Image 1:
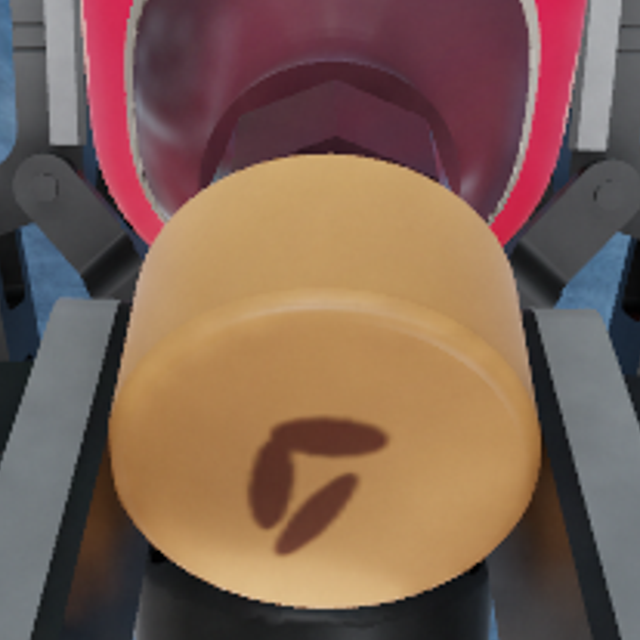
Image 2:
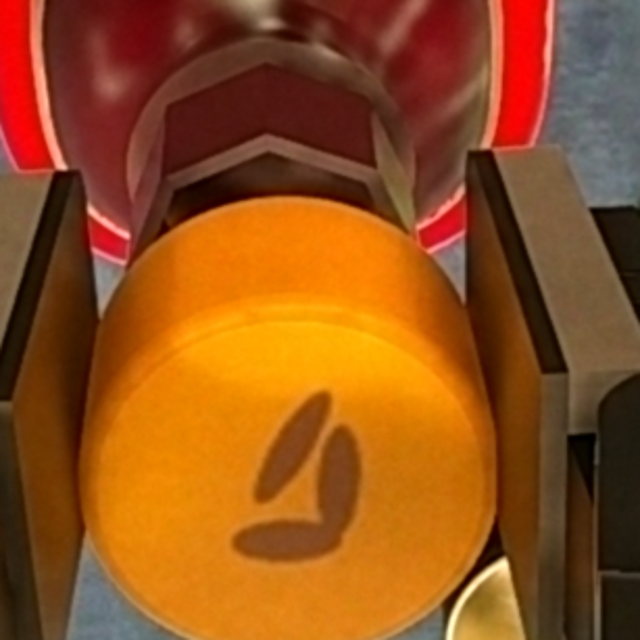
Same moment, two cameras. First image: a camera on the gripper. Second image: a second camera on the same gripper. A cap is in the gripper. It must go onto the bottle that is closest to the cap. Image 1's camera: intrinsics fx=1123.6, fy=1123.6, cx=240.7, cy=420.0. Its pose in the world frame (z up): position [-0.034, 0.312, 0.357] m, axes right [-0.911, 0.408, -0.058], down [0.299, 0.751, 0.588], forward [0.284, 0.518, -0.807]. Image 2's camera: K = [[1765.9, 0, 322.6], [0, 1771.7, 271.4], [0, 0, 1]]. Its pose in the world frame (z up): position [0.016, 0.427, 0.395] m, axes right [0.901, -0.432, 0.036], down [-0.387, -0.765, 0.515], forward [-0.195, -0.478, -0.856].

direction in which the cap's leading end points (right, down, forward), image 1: [0.07, -0.67, 0.74]
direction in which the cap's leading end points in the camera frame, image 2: [-0.04, -0.43, 0.90]
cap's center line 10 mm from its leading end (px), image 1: [322, 403]
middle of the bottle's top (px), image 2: [274, 268]
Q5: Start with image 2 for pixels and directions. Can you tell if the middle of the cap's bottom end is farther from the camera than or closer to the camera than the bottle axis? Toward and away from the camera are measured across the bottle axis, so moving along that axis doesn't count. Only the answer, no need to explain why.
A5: farther
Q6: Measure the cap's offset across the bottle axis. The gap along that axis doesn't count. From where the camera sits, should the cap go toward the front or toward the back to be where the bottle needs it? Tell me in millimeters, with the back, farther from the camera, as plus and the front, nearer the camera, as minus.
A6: -2.0 mm
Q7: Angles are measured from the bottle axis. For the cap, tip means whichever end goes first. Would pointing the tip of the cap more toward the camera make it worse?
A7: No
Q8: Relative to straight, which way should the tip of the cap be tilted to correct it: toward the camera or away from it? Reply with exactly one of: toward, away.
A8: toward
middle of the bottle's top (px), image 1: [329, 269]
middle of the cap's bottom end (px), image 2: [285, 372]
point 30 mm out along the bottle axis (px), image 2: [279, 488]
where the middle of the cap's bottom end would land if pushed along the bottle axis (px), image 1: [323, 248]
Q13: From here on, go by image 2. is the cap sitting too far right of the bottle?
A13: yes
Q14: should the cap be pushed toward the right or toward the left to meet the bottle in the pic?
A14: toward the left
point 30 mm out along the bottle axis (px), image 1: [332, 478]
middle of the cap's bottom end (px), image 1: [323, 322]
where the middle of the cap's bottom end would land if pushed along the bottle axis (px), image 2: [282, 288]
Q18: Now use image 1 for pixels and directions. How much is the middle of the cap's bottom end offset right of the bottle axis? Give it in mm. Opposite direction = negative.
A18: -0.5
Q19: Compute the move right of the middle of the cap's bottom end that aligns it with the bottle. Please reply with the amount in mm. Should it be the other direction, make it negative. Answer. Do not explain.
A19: +0.5
